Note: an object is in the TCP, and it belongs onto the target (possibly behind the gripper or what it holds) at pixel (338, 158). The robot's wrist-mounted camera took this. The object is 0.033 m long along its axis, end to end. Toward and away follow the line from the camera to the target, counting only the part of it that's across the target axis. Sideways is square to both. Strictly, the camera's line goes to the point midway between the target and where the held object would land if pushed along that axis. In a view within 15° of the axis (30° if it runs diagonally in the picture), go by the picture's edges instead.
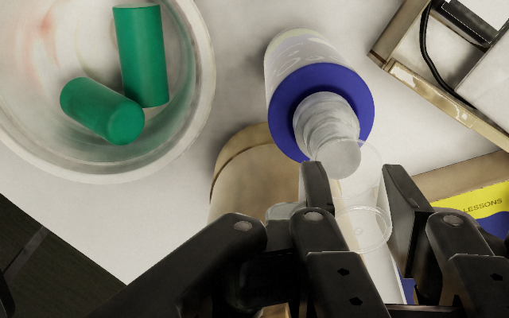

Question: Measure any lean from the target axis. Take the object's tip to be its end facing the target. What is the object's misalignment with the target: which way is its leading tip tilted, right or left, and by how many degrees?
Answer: Right, 6 degrees
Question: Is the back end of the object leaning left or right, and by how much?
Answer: Left, 6°
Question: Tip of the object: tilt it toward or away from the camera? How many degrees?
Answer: Away, 11°
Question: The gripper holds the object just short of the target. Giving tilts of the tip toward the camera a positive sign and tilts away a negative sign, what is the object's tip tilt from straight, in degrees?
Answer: +11°
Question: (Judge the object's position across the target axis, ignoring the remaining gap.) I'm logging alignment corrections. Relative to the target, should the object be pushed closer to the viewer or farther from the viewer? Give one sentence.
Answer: It should be pushed closer to the viewer.
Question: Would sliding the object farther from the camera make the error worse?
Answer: Yes
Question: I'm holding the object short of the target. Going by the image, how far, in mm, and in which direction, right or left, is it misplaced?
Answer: 1 mm, right
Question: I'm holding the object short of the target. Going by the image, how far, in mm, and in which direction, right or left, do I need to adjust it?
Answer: 1 mm, left
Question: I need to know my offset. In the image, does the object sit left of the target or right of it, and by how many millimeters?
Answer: Right of it, 1 mm
